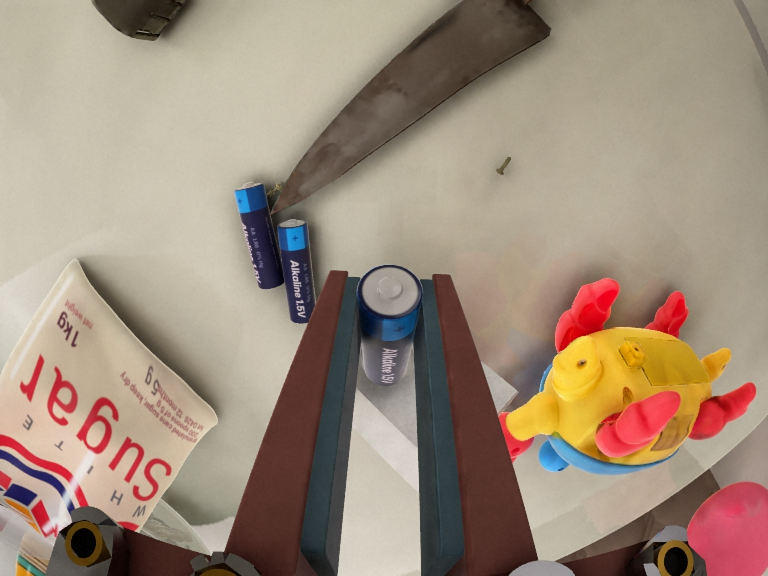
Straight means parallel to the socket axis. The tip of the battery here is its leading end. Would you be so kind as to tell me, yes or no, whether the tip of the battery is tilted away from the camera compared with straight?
Yes
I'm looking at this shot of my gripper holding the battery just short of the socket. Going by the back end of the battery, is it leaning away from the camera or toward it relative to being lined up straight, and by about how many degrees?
Toward the camera, 9°
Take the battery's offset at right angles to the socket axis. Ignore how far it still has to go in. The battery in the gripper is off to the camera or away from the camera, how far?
To the camera, 5.3 mm.
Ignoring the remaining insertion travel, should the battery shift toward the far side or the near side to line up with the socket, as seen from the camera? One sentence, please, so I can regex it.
It should shift toward the far side.
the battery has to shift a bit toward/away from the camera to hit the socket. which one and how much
away, 5.3 mm
